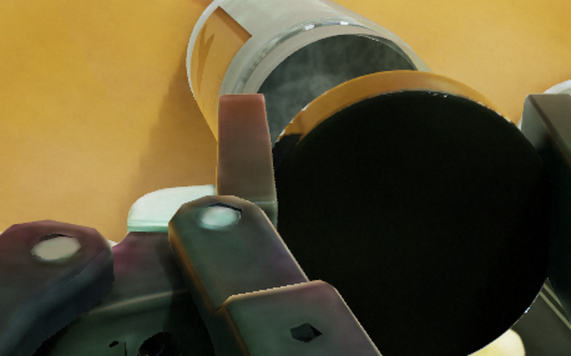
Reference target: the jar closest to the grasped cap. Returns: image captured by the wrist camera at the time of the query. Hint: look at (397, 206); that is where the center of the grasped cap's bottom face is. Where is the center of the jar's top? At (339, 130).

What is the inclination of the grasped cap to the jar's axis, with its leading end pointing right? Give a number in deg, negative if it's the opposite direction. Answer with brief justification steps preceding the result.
Leading end at (397, 206)
10 mm back along its center line: (407, 229)
If it were straight, that would be at (416, 226)
The difference has a component of 8.5 px left
At about 6.45 px/mm, that's 8.5 / 6.45 = 1.3 mm
Its tail end leans asin(1.3 / 10) = 7° that way, so its leading end points right
Final answer: 7

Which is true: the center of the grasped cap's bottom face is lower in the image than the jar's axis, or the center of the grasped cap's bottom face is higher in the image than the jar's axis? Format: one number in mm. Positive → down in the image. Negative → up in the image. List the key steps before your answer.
Leading end at (397, 206), jar at (339, 130)
Gap along the axis ≈ 34.4 mm
Pushed straight on, it lands at (345, 152)
Its miss has a component of 22.3 px down in the image
Scale that way ≈ 5.14 px/mm
Offset = 22.3 / 5.14 = 4.3 mm
Final answer: 4.3

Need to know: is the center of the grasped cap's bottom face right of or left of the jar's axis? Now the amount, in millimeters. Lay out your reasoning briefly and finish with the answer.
Leading end at (397, 206), jar at (339, 130)
Gap along the axis ≈ 34.4 mm
Pushed straight on, it lands at (345, 152)
Its miss has a component of 5.8 px right
Scale that way ≈ 5.17 px/mm
Offset = 5.8 / 5.17 = 1.1 mm
Final answer: 1.1 mm right

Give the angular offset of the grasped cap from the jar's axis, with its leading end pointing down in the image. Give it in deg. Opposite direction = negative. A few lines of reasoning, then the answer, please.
Leading end at (397, 206)
10 mm back along its center line: (407, 229)
If it were straight, that would be at (416, 226)
The difference has a component of 3.4 px down in the image
At about 6.36 px/mm, that's 3.4 / 6.36 = 0.5 mm
Its tail end leans asin(0.5 / 10) = 3° that way, so its leading end points up in the image
Final answer: -3
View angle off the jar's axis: 19°
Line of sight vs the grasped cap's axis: 22°
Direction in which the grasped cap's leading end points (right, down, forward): [-0.05, -0.28, 0.96]
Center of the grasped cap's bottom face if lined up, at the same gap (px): (391, 180)
